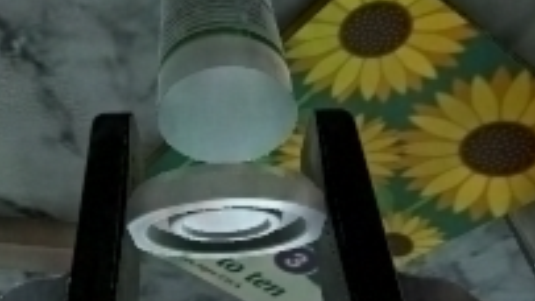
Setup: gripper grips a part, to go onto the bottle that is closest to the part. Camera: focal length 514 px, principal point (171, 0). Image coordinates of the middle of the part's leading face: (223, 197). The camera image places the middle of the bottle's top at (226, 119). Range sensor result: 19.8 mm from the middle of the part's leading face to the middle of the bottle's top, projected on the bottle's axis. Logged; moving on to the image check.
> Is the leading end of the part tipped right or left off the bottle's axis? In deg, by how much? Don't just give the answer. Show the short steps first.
Leading end at (223, 197)
10 mm back along its center line: (228, 261)
If it were straight, that would be at (227, 254)
The difference has a component of 0.2 px right
At about 6.38 px/mm, that's 0.2 / 6.38 = 0.0 mm
Its rear end leans asin(0.0 / 10) = 0° that way
Answer: 0°
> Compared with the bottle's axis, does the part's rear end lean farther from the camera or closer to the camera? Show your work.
If it were straight, the part would be seen about 55° from end-on
It's seen about 72° from end-on
Its rear end leans 72 - 55 = 17° farther from the camera, so its leading end points closer to the camera
Answer: Farther
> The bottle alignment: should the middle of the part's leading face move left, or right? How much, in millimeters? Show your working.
Leading end at (223, 197), bottle at (226, 119)
Gap along the axis ≈ 19.8 mm
Pushed straight on, it lands at (216, 111)
Its miss has a component of 9.3 px left
Scale that way ≈ 4.91 px/mm
Offset = 9.3 / 4.91 = 1.9 mm
Answer: Right, 1.9 mm
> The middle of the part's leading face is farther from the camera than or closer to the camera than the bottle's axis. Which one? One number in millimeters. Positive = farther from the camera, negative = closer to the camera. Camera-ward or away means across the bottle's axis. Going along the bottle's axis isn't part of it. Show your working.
Leading end at (223, 197), bottle at (226, 119)
Gap along the axis ≈ 19.8 mm
Pushed straight on, it lands at (216, 111)
Its miss has a component of 8.0 px closer to the camera
Scale that way ≈ 3.44 px/mm
Offset = 8.0 / 3.44 = 2.3 mm
Answer: -2.3
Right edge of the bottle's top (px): (298, 114)
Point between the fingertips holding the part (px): (219, 130)
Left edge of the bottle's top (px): (156, 123)
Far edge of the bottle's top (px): (230, 165)
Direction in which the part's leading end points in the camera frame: [-0.02, -0.77, 0.64]
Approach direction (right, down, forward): [0.02, -0.56, 0.83]
